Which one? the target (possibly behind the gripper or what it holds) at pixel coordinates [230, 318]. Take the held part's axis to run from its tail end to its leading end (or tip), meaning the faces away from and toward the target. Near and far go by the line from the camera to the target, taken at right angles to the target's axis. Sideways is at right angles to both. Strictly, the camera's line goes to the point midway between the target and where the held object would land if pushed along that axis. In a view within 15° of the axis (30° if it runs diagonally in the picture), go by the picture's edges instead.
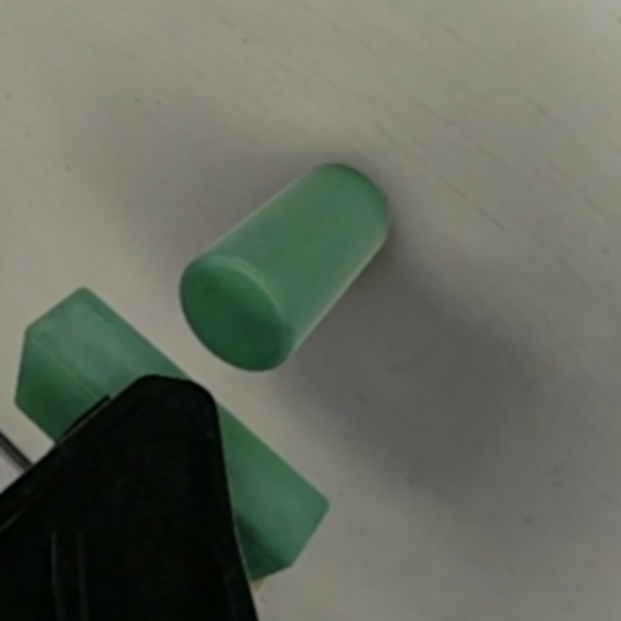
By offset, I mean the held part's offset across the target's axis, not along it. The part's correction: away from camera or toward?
Toward the camera.

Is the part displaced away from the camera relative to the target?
Yes

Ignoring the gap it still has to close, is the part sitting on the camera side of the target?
No

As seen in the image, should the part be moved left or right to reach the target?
Left

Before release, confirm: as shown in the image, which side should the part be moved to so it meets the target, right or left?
Left
